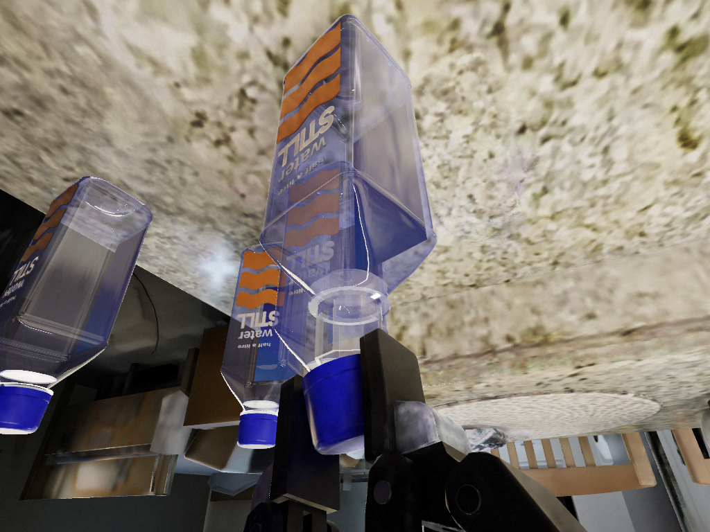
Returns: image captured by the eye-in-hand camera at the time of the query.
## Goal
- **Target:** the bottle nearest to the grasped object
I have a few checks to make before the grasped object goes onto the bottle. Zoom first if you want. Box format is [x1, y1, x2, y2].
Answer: [220, 290, 400, 470]
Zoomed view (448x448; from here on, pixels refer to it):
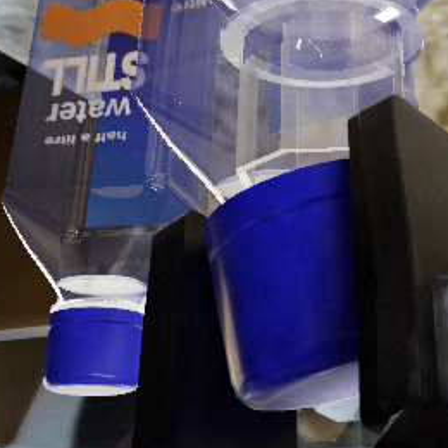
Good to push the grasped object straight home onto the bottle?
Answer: Not yet. Tilt the grasped object's tail end 13° left, pivoting on its leading end. Move the grasped object 5.2 mm to the far side. Then push it straight on.
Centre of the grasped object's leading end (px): (318, 206)
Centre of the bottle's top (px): (323, 177)
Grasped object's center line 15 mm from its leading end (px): (344, 318)
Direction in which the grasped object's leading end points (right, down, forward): [-0.24, -0.80, 0.55]
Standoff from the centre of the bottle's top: 5.7 mm
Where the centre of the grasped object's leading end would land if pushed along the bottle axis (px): (318, 165)
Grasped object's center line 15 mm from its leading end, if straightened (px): (318, 322)
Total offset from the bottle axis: 5.2 mm
